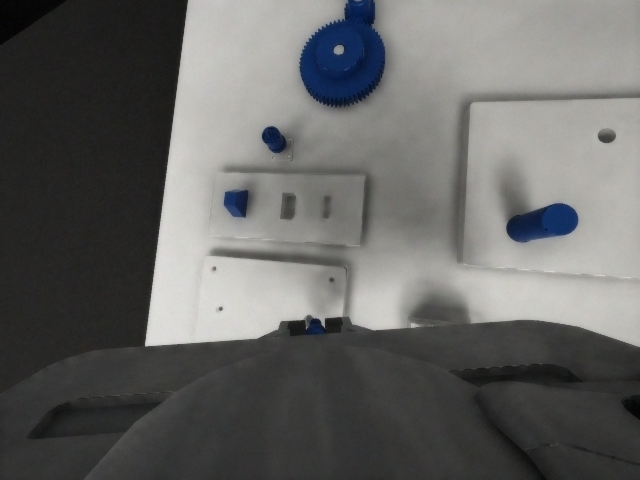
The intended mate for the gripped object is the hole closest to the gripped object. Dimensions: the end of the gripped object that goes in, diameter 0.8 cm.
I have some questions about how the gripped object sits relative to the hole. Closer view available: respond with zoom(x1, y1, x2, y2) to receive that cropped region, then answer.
zoom(260, 280, 360, 380)
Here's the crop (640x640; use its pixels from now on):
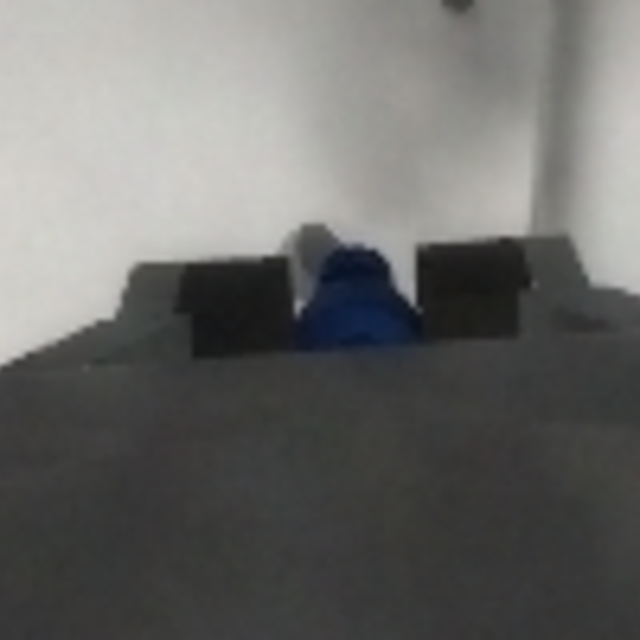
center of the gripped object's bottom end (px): (355, 282)
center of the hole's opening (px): (312, 263)
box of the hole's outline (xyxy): [276, 225, 348, 302]
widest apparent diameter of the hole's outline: 77 px
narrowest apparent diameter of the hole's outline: 72 px
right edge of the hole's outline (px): (349, 265)
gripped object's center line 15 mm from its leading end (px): (357, 327)
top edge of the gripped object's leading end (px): (355, 242)
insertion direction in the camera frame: [0.19, 0.09, 0.98]
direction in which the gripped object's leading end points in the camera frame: [-0.03, 0.01, 1.00]
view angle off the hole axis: 17°
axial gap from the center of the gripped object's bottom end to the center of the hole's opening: 9 mm
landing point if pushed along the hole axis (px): (372, 264)
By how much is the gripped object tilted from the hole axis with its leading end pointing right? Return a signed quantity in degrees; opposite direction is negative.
-13
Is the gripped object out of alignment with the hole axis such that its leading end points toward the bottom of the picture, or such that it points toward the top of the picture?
up
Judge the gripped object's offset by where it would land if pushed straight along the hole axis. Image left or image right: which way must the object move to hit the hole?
Image left
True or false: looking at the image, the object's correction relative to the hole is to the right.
False
